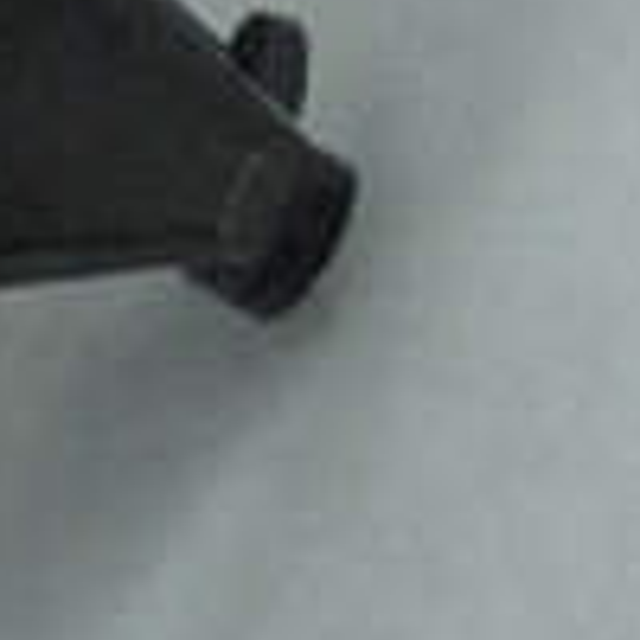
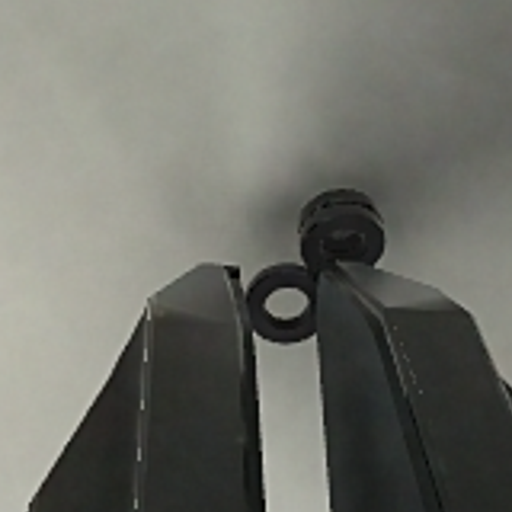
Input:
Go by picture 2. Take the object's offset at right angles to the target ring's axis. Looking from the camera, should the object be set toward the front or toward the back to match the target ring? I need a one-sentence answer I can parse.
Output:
It should be set toward the front.
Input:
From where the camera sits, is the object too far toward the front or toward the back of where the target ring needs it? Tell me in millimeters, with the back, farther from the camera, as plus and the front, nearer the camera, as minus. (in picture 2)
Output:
+4 mm
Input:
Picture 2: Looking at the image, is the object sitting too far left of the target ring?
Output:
Yes
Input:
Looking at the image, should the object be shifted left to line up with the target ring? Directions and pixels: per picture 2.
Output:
No
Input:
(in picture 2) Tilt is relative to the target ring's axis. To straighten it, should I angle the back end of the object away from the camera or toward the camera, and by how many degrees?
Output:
Away from the camera, 14 degrees
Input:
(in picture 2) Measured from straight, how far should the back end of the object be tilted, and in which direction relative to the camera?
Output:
14°, away from the camera
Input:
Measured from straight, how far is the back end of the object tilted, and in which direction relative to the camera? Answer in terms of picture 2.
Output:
14°, toward the camera
